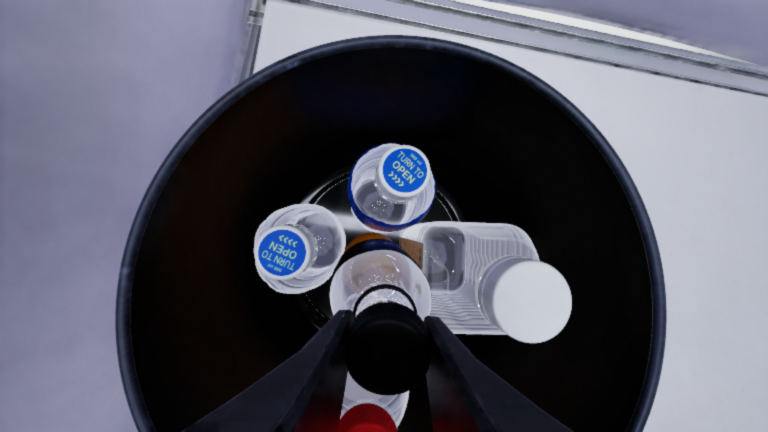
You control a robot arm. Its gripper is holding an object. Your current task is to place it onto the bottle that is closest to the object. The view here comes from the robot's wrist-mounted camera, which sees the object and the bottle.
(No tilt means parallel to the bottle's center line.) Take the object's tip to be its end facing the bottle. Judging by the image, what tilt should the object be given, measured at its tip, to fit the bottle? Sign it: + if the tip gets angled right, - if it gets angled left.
-6°
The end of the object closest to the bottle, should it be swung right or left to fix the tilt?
It should be swung left.
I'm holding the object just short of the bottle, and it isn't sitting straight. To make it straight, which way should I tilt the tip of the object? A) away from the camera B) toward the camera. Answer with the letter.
A
